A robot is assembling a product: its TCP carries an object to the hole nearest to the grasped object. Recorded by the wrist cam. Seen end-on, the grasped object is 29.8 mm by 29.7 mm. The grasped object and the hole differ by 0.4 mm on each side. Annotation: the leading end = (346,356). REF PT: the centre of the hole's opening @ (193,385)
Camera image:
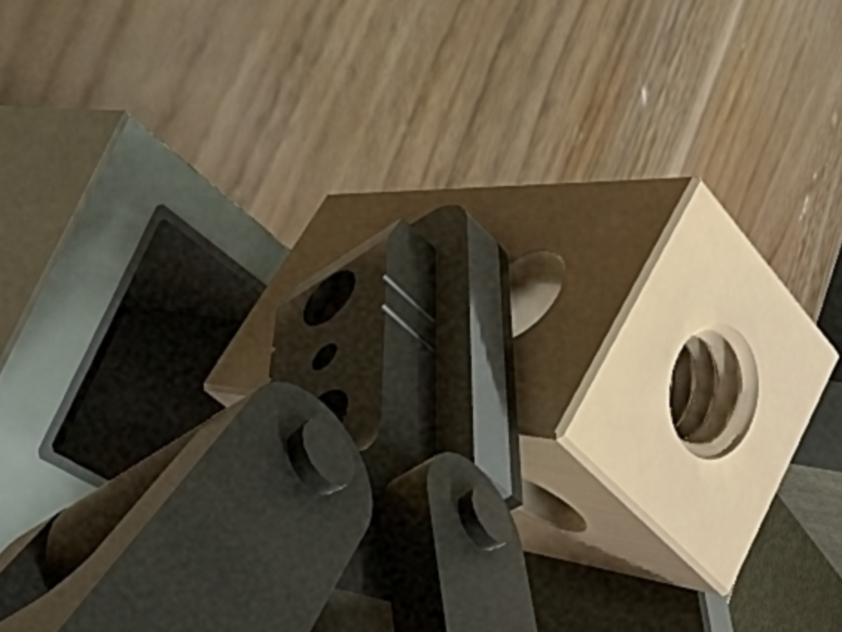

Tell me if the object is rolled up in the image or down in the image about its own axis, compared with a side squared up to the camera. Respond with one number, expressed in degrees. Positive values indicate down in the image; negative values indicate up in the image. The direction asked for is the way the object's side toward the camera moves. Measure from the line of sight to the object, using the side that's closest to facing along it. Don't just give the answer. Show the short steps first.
Across its leading end, its midline runs from (285,454) to (403,264)
Square to the camera, that would run from (335,472) to (357,240)
So it's rolled about 31° up in the image
Answer: -31
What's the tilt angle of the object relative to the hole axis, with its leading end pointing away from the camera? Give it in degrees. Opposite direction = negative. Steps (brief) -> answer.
Leading end at (346,356)
50 mm back along its center line: (629,383)
If it were straight, that would be at (693,410)
The difference has a component of 54.8 px closer to the camera
At about 4.53 px/mm, that's 54.8 / 4.53 = 12.1 mm
Its tail end leans asin(12.1 / 50) = 14° that way, so its leading end points farther from the camera
Answer: +14
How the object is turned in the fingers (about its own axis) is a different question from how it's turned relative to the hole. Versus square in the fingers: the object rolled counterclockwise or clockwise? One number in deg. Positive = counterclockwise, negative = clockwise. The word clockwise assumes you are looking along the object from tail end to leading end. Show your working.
Across its leading end, its midline runs from (285,454) to (403,264)
Square in the fingers, that would run from (287,456) to (401,262)
So it's rolled about 1° clockwise
Answer: -1
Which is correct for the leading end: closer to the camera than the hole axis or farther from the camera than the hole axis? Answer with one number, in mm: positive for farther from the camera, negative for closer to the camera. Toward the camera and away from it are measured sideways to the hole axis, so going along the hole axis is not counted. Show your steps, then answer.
Leading end at (346,356), hole at (193,385)
Gap along the axis ≈ 12.5 mm
Pushed straight in, it lands at (275,345)
Its miss has a component of 73.7 px farther from the camera
Scale that way ≈ 5.73 px/mm
Offset = 73.7 / 5.73 = 12.9 mm
Answer: +12.9
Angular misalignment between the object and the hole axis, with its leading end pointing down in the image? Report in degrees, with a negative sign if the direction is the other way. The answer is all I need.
+2
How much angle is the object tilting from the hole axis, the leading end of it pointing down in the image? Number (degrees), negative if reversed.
+2
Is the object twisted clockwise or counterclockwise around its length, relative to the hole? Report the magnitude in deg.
8° clockwise
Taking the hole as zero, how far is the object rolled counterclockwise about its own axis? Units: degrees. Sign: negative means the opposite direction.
-8
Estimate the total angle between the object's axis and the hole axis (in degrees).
14
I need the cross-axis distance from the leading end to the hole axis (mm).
14.5
